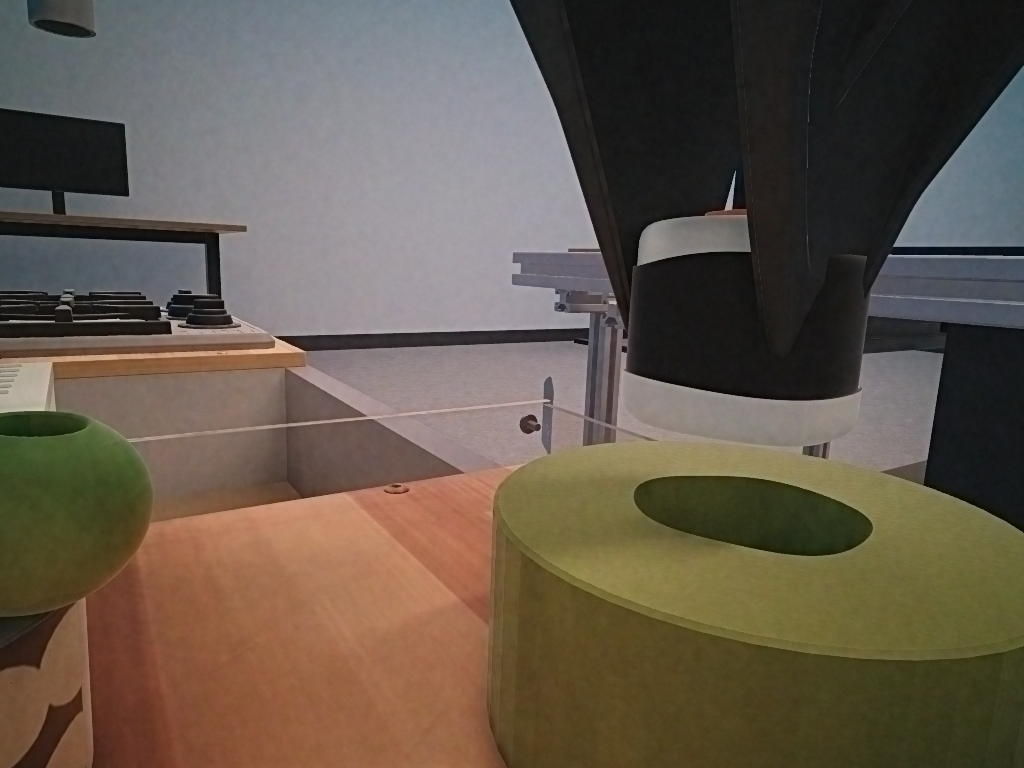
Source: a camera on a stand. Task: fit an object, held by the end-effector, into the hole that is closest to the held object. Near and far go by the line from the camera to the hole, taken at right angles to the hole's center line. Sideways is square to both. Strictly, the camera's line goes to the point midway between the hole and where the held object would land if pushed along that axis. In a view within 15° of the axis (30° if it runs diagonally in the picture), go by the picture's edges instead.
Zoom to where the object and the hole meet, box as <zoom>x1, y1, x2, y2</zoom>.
<zoom>380, 180, 940, 740</zoom>
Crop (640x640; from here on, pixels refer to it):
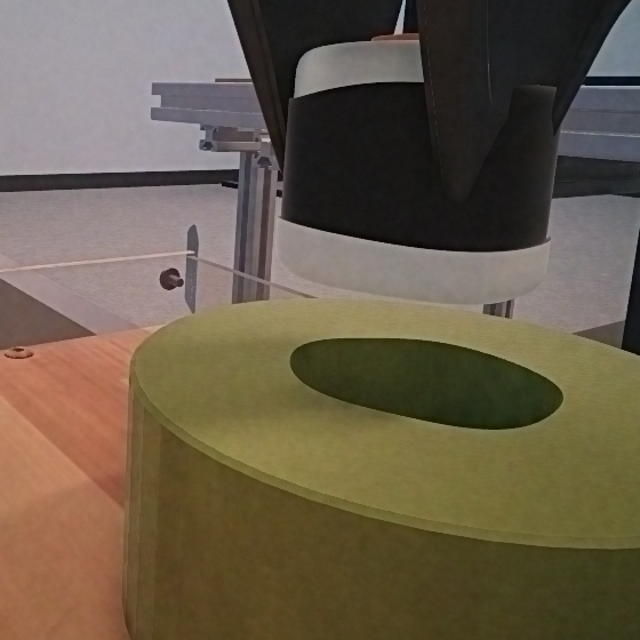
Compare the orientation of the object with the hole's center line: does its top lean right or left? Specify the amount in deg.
0 degrees
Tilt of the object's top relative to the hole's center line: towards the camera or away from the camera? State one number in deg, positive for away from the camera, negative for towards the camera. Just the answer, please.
0
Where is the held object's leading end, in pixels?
[402, 275]
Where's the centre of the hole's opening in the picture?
[419, 373]
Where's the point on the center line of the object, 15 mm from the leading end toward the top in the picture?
[412, 167]
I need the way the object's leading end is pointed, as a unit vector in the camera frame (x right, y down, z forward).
[-0.04, 0.98, 0.18]
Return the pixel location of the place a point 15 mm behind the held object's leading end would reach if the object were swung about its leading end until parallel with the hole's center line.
[412, 167]
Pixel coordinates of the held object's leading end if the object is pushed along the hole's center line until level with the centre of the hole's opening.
[392, 371]
